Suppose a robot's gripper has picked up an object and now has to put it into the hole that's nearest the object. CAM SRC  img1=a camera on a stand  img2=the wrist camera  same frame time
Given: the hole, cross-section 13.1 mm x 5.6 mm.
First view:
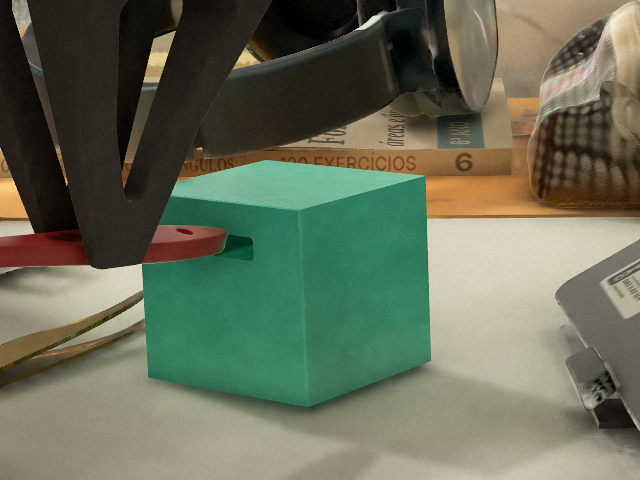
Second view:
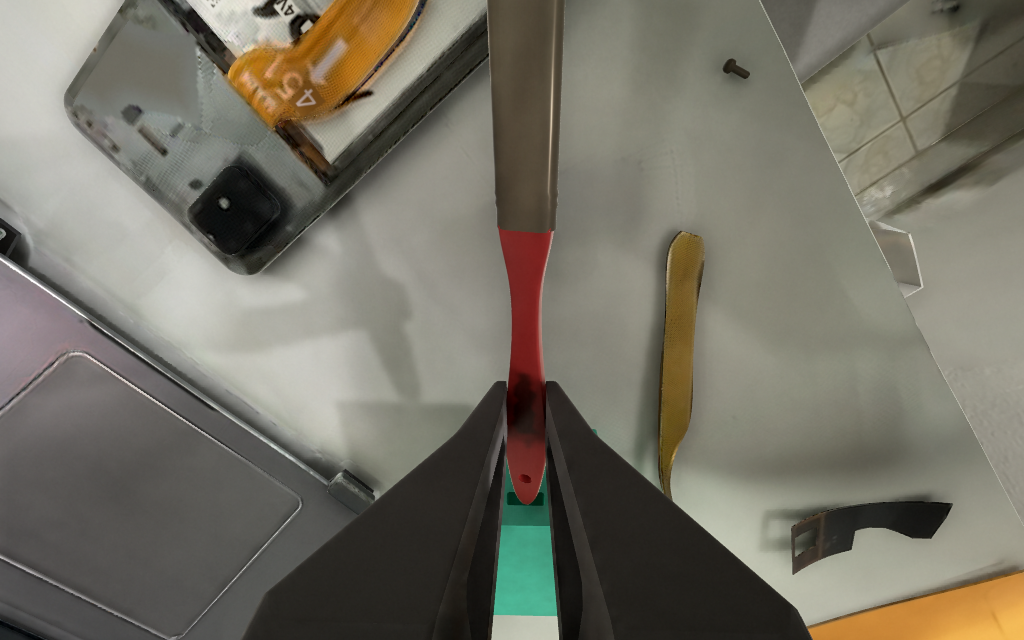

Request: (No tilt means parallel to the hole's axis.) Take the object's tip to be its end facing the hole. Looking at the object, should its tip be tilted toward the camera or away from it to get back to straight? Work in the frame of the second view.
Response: toward
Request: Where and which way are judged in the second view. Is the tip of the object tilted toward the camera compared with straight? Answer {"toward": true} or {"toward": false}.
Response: {"toward": false}
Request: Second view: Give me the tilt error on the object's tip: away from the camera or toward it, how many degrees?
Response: Away from the camera, 8.3°
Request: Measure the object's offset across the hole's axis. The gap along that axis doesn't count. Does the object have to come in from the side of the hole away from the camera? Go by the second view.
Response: No
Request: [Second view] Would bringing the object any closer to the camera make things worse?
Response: Yes
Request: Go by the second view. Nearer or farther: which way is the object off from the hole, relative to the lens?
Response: Nearer
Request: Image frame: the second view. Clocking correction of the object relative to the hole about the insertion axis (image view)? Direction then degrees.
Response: CCW 14.1 deg
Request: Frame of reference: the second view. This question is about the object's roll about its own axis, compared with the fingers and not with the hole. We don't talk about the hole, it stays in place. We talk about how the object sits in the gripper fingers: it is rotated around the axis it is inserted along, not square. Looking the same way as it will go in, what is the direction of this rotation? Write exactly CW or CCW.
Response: CW
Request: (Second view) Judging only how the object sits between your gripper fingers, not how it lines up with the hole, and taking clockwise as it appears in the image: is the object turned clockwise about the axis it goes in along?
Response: Yes
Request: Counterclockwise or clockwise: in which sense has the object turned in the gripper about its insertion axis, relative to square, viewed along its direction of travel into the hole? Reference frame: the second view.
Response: Clockwise
